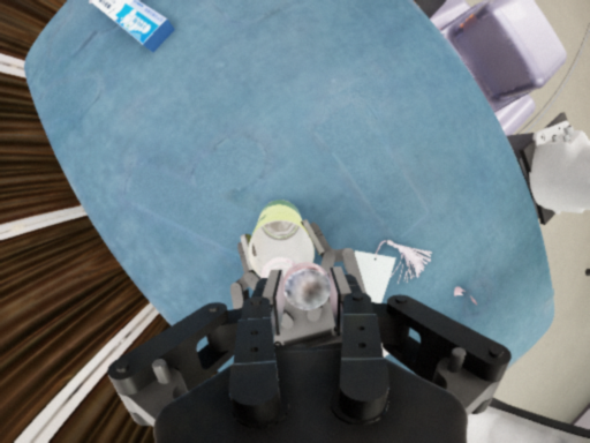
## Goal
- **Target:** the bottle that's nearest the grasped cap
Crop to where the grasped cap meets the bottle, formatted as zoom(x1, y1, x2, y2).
zoom(230, 190, 370, 330)
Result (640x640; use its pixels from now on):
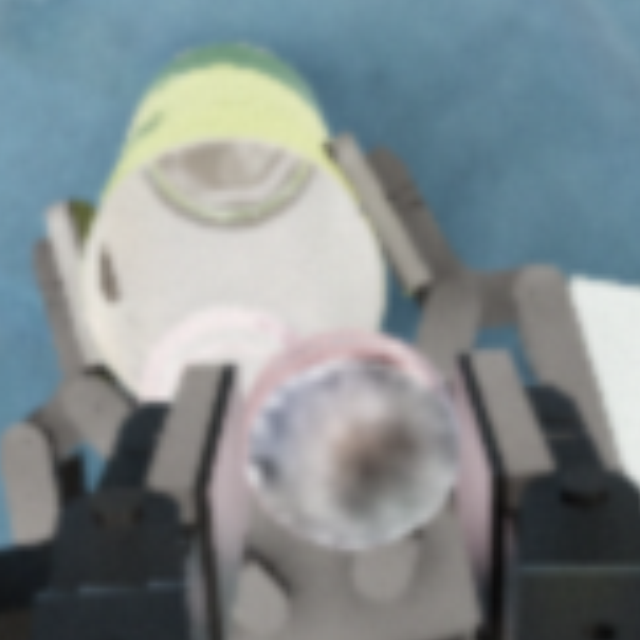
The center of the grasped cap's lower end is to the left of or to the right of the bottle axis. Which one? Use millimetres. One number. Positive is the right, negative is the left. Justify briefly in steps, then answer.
Leading end at (348, 429), bottle at (234, 416)
Gap along the axis ≈ 30.1 mm
Pushed straight on, it lands at (342, 350)
Its miss has a component of 104.7 px to the right
Scale that way ≈ 6.41 px/mm
Offset = 104.7 / 6.41 = 16.3 mm
=> +16.3
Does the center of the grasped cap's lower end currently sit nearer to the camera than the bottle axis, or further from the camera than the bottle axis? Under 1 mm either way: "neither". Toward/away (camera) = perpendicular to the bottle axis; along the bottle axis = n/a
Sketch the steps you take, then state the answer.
Leading end at (348, 429), bottle at (234, 416)
Gap along the axis ≈ 30.1 mm
Pushed straight on, it lands at (342, 350)
Its miss has a component of 69.9 px nearer to the camera
Scale that way ≈ 5.92 px/mm
Offset = 69.9 / 5.92 = 11.8 mm
=> Nearer
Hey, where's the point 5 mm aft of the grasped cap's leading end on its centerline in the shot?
(348, 445)
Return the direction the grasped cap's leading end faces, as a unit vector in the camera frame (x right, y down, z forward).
[0.03, -0.20, 0.98]
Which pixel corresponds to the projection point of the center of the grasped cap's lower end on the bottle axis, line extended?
(222, 503)
